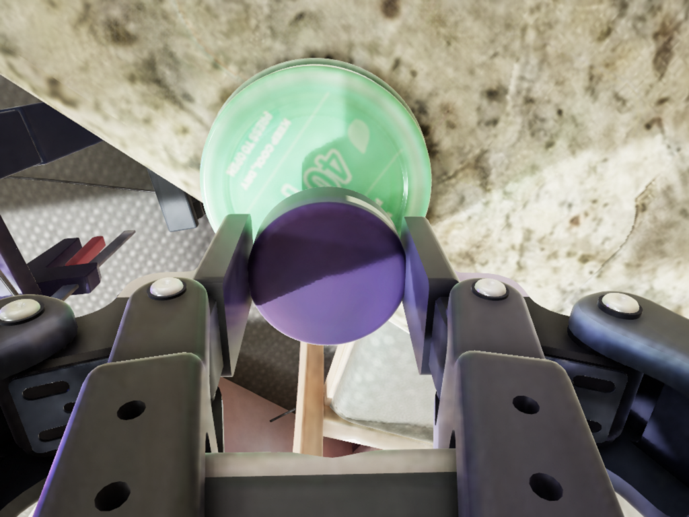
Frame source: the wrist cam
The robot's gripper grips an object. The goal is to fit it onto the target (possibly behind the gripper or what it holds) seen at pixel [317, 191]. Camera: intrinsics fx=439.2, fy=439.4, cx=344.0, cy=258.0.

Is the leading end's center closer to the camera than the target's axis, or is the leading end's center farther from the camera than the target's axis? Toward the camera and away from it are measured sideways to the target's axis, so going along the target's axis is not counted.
Farther

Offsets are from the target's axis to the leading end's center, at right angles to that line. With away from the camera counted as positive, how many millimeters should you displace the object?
-13 mm
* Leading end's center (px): (327,256)
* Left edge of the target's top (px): (199,189)
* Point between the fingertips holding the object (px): (328,249)
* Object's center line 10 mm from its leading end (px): (328,273)
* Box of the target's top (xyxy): [198, 65, 431, 291]
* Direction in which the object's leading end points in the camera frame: [-0.04, -0.43, 0.90]
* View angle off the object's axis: 25.6°
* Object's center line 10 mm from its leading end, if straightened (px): (328,273)
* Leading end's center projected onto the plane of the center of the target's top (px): (327,231)
